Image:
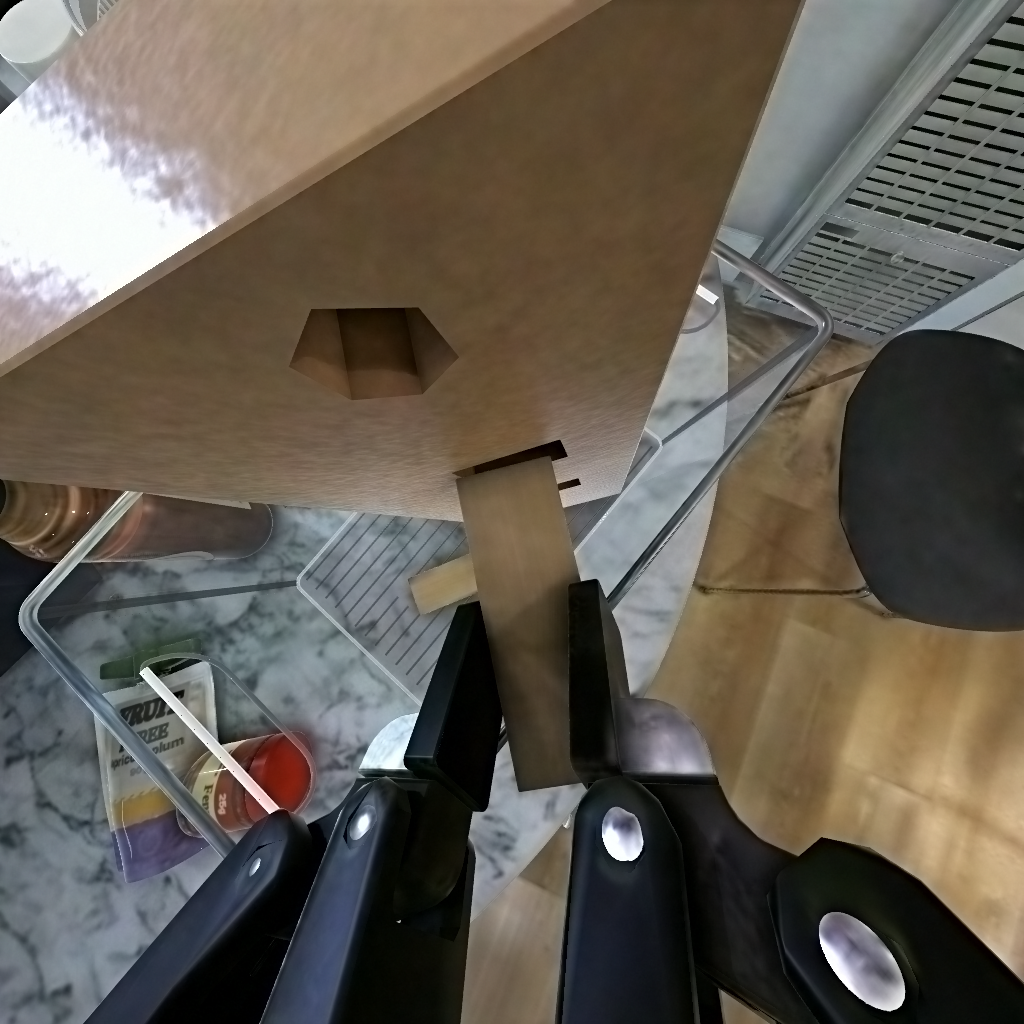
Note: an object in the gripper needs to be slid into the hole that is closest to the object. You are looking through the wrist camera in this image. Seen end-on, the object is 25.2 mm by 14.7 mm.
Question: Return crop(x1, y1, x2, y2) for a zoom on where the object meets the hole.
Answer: crop(240, 360, 700, 820)
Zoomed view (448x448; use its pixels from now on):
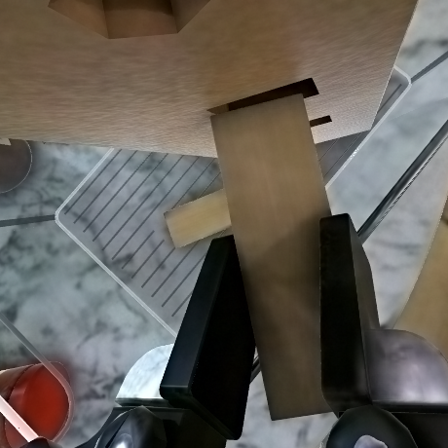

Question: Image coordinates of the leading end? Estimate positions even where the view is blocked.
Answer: (258,110)

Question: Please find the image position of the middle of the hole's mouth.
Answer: (265,101)

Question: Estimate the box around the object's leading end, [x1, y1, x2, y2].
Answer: [208, 92, 302, 125]

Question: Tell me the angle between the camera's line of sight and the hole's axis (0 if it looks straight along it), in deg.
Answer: 75 degrees

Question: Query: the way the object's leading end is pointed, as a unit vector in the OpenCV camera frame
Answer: [-0.22, -0.97, 0.13]

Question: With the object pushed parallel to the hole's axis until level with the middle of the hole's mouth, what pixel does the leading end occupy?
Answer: (258,107)

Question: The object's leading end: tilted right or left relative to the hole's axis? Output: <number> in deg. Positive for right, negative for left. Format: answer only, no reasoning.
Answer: 0

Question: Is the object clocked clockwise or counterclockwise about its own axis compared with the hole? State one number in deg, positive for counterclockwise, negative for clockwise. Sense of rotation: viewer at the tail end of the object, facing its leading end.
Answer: -8

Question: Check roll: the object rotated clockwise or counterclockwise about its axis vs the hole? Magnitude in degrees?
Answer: Clockwise, 8 degrees

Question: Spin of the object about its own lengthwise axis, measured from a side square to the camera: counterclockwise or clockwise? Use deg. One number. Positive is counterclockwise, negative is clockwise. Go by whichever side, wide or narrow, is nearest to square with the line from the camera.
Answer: 5

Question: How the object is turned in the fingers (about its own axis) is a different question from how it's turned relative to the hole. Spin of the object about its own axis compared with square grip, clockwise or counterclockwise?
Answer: Clockwise

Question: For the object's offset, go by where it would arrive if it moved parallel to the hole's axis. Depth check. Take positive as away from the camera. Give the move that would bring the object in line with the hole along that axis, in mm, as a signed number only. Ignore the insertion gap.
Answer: -4.2

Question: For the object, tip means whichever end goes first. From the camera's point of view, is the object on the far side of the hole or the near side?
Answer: The far side
